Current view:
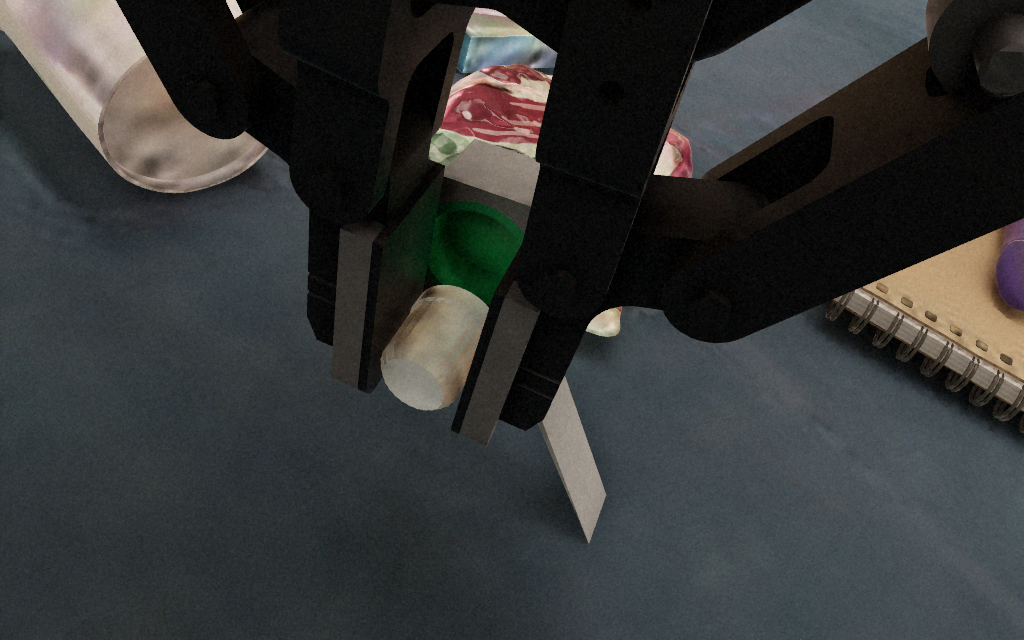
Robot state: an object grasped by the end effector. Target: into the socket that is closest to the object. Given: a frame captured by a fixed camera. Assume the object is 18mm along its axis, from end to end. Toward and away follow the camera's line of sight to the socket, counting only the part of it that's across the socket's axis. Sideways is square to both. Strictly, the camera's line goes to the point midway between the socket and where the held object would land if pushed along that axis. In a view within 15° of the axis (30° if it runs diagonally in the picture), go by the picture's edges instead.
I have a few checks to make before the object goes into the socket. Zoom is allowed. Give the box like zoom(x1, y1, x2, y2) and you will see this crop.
zoom(300, 110, 630, 440)
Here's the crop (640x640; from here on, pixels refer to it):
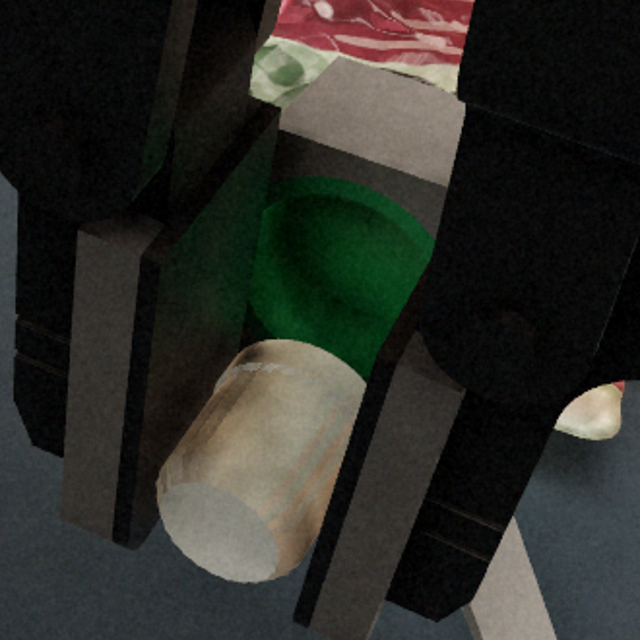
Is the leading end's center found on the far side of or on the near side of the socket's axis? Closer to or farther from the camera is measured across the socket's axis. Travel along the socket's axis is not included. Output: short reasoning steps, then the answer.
Leading end at [305, 404], socket at [337, 287]
Gap along the axis ≈ 6.6 mm
Pushed straight in, it lands at [332, 366]
Its miss has a component of 66.6 px to the far side
Scale that way ≈ 7.93 px/mm
Offset = 66.6 / 7.93 = 8.4 mm
Answer: Far side
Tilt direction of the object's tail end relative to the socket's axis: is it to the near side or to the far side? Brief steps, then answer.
If it were straight, the object would be seen about 44° from end-on
It's seen about 49° from end-on
Its tail end leans 49 - 44 = 5° to the far side, so its leading end points to the near side
Answer: Far side
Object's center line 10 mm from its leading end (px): [257, 474]
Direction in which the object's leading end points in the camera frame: [0.38, -0.63, 0.68]
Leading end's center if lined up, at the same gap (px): [309, 324]
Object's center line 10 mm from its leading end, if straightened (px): [260, 468]
